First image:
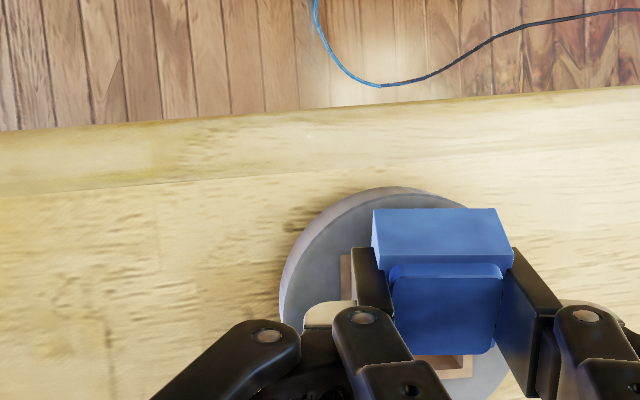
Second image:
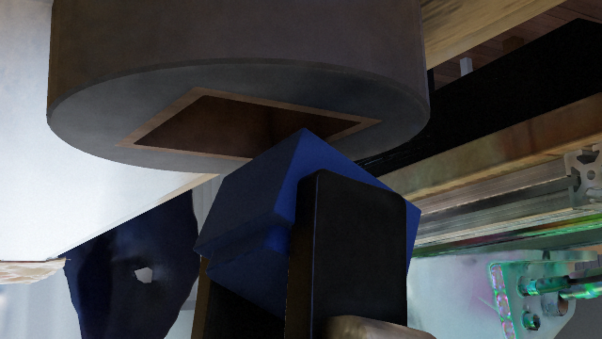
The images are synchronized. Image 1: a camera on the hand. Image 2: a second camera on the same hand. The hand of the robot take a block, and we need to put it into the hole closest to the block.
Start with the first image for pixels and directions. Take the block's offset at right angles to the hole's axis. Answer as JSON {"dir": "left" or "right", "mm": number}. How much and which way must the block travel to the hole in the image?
{"dir": "left", "mm": 3.0}

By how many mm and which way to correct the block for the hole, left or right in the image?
3.0 mm left

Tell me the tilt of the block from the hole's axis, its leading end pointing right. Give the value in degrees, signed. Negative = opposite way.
5

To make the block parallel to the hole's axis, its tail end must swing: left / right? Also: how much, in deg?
right, 5°

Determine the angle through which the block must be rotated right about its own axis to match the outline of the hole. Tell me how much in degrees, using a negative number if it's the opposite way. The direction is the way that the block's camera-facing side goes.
0

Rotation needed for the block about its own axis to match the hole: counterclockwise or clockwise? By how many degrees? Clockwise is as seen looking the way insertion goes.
0°

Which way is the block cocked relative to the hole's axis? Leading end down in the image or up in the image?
up

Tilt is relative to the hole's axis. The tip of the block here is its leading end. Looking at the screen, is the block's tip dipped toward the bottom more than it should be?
No

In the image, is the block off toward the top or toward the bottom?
Top

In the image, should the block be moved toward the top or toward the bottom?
Bottom
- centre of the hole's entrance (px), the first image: (407, 317)
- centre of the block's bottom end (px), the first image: (428, 255)
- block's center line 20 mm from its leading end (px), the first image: (441, 307)
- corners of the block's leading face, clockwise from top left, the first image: (373, 208), (495, 207), (478, 298), (368, 299)
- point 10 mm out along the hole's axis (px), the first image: (417, 328)
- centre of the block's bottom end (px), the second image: (318, 193)
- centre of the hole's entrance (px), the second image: (243, 133)
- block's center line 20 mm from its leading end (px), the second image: (291, 275)
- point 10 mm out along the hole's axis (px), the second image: (244, 183)
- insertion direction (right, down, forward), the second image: [-0.04, -0.97, 0.23]
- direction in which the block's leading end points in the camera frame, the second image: [0.28, -0.79, 0.54]
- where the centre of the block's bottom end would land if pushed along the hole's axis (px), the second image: (316, 149)
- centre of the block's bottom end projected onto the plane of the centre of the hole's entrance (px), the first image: (419, 248)

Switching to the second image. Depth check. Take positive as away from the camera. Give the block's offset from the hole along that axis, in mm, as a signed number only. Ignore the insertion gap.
+13.9

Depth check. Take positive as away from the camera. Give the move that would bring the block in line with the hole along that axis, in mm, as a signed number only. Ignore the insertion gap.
-13.9

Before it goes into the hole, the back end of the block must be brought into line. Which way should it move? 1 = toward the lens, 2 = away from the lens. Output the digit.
2

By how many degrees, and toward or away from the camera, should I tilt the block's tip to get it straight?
21 degrees, toward the camera.
